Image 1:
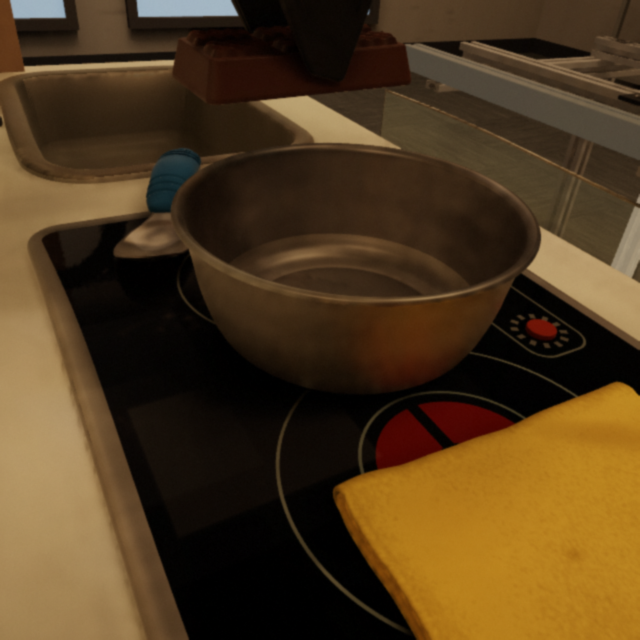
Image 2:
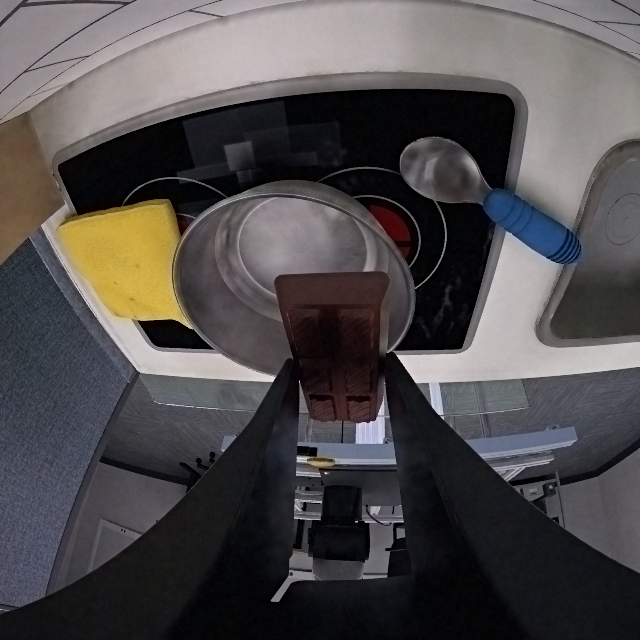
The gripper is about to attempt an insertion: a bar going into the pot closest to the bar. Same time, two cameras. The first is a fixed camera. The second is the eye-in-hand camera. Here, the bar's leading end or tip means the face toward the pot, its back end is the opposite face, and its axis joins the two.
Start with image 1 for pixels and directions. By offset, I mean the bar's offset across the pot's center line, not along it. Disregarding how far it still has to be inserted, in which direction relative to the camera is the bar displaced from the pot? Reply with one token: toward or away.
away

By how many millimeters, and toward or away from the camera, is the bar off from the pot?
16.6 mm away from the camera.

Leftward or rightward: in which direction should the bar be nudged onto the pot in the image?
Rightward
